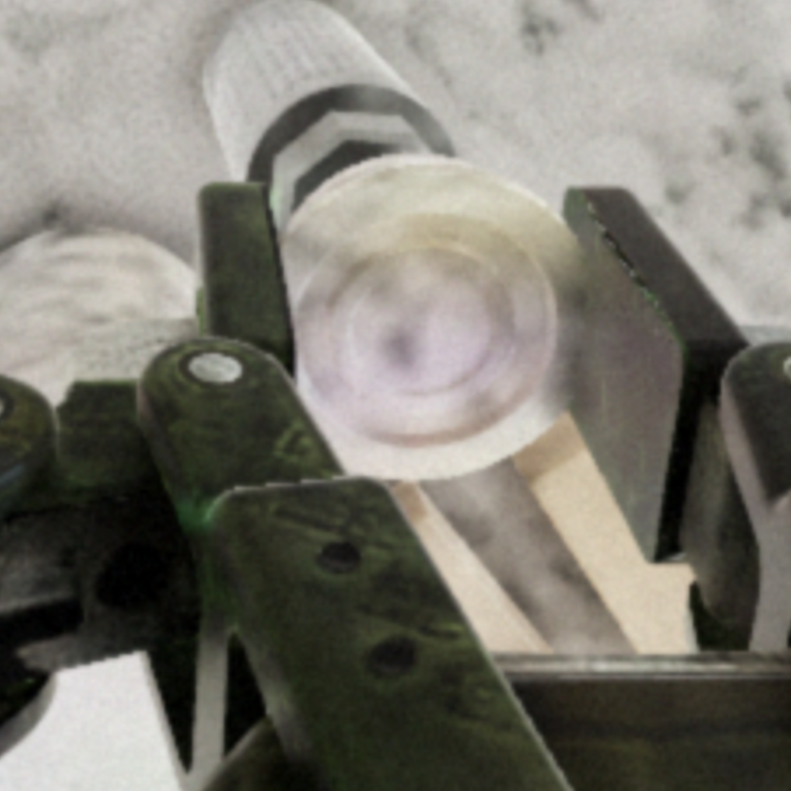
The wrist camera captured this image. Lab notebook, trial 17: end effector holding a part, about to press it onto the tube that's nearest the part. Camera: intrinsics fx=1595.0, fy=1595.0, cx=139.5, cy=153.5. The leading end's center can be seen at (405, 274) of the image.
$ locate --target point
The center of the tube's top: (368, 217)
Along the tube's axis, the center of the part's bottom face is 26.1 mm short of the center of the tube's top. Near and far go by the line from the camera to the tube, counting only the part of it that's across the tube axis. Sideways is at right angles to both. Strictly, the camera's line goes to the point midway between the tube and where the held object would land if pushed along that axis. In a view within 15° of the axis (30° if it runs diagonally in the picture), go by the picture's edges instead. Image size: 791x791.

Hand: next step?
Swing the part's rear end 7° to the right and 6° nearer to the camera, pivoting on its leading end. Move the part 1.7 mm further from the camera. Then guide it straight on.

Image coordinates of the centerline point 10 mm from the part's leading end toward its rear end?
(419, 320)

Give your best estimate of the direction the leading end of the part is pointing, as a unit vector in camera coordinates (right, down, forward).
[0.02, -0.39, 0.92]

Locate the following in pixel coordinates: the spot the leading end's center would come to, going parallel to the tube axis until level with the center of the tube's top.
(364, 205)
